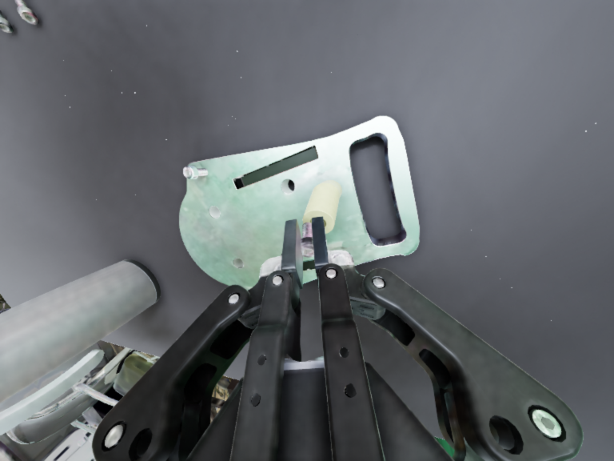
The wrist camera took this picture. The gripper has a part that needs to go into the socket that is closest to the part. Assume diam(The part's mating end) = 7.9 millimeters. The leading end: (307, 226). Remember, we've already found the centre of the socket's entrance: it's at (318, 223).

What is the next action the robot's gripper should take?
Swing the part's rear end 14 deg to the left and 4 deg further from the camera, pivoting on its leading end. Shift the part 6.4 mm to the right and 4.0 mm nearer to the camera. Then guide it straight in.
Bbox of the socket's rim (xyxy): [310, 216, 326, 229]
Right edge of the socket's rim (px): (326, 225)
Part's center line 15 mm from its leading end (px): (308, 241)
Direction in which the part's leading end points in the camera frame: [-0.02, -0.70, 0.71]
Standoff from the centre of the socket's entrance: 2.1 mm
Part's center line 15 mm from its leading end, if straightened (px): (302, 241)
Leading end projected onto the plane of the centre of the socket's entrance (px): (308, 224)
